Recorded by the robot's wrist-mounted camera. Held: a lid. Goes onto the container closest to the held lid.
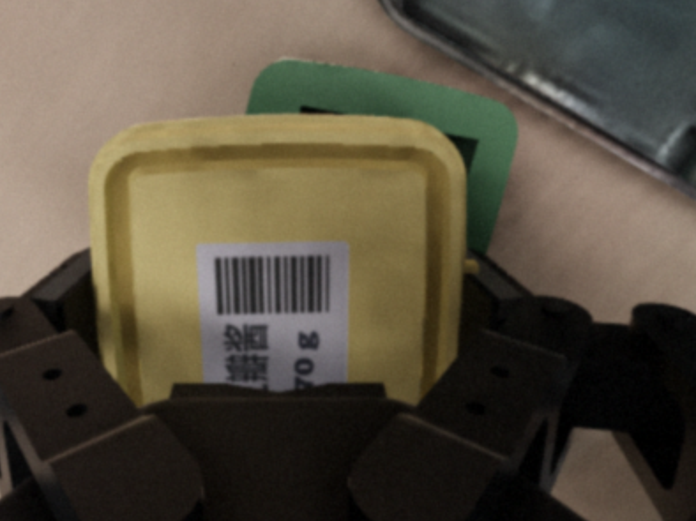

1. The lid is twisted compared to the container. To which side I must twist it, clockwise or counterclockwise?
Clockwise

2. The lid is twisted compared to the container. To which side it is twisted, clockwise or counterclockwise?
Counterclockwise

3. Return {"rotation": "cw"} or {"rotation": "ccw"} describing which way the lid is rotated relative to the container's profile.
{"rotation": "ccw"}

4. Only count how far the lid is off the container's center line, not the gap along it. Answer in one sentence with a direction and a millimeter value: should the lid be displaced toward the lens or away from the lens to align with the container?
It should be displaced 2.8 mm toward the lens.

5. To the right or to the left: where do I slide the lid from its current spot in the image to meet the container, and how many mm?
To the right, 19.1 mm

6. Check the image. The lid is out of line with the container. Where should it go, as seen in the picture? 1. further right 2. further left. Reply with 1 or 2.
1
